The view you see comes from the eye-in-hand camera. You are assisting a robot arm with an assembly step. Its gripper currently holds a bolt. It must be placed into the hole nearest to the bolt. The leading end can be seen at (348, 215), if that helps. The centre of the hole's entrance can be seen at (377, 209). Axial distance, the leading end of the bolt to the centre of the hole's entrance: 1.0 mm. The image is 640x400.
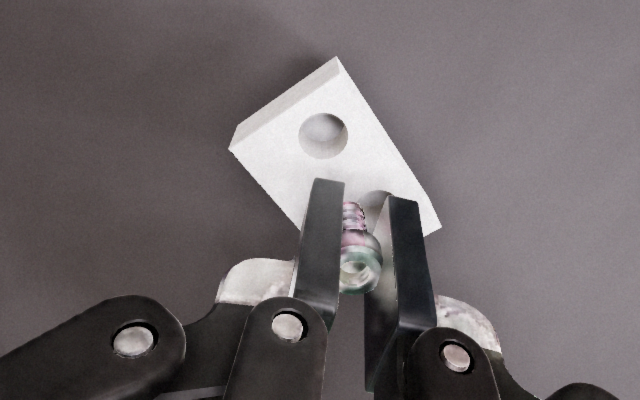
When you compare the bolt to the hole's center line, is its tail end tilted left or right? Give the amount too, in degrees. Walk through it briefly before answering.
Leading end at (348, 215)
20 mm back along its center line: (353, 263)
If it were straight, that would be at (355, 266)
The difference has a component of 1.6 px left
At about 4.72 px/mm, that's 1.6 / 4.72 = 0.3 mm
Its tail end leans asin(0.3 / 20) = 1° that way, so its leading end points right
So: left, 1 deg
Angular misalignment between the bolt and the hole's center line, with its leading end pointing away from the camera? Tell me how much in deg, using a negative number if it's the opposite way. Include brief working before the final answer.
If it were straight, the bolt would be seen about 34° from end-on
It's seen about 31° from end-on
Its tail end leans 34 - 31 = 3° toward the camera, so its leading end points away from the camera
So: 3
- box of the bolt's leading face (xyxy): [332, 201, 364, 228]
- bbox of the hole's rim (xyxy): [354, 189, 399, 228]
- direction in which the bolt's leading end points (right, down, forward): [0.01, -0.48, 0.88]
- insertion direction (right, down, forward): [-0.02, -0.52, 0.85]
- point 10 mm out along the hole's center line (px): (382, 232)
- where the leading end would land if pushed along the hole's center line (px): (348, 212)
